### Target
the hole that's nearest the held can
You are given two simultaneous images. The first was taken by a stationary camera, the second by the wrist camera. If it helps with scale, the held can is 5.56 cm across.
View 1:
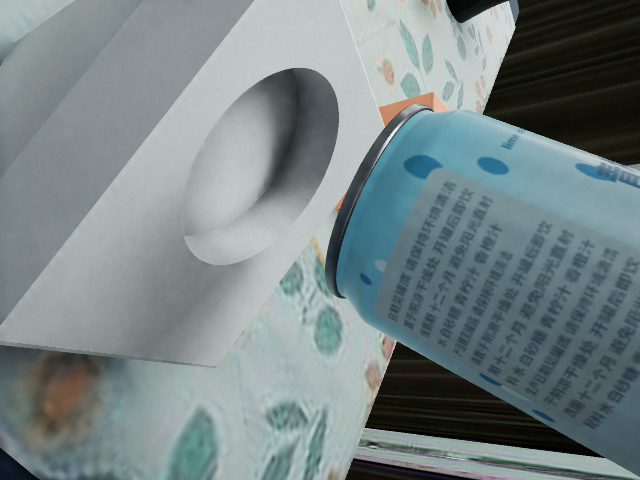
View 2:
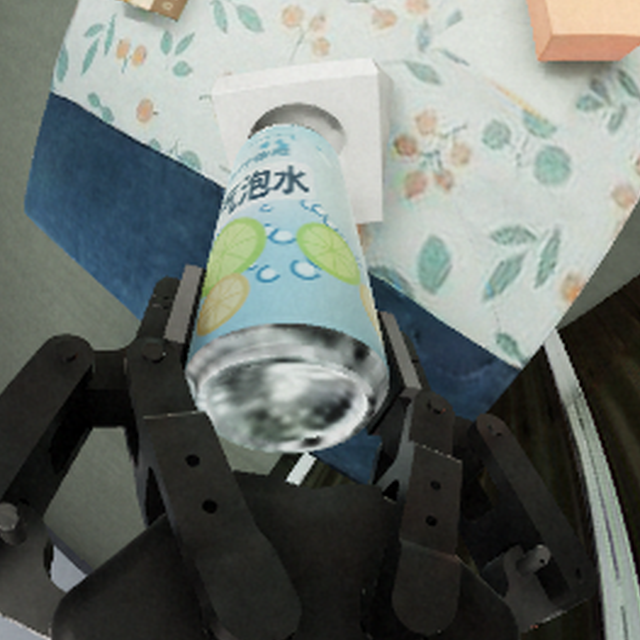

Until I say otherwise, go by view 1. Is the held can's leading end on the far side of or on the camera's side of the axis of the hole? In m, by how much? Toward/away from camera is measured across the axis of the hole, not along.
0.0027 m to the camera's side
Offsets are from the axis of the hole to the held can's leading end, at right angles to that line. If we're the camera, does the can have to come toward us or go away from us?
away from us
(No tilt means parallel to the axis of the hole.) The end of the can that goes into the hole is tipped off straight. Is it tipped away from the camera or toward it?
toward
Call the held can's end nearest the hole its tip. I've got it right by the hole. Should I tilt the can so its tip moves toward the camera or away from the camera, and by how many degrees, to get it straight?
Tip away from the camera, 3.4°
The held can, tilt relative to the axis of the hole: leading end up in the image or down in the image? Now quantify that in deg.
7.1 degrees down
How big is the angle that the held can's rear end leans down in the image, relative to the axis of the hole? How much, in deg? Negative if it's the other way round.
-7.1
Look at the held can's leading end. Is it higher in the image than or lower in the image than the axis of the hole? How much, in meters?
0.0094 m higher
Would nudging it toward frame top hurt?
Yes
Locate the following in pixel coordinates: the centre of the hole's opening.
(269, 174)
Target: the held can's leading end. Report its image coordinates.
(380, 203)
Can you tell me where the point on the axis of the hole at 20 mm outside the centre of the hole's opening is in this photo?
(322, 209)
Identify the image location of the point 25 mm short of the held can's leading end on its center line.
(474, 246)
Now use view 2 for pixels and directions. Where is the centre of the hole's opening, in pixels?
(297, 149)
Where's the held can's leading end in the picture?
(287, 167)
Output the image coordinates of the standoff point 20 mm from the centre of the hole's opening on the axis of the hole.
(297, 166)
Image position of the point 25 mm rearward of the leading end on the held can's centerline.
(286, 189)
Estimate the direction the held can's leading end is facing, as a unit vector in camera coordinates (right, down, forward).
[-0.04, -0.59, 0.81]
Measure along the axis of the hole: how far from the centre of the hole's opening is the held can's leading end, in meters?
0.0337 m
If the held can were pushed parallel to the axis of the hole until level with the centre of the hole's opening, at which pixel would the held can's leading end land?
(288, 137)
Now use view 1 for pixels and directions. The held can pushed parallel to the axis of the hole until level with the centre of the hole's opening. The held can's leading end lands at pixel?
(282, 142)
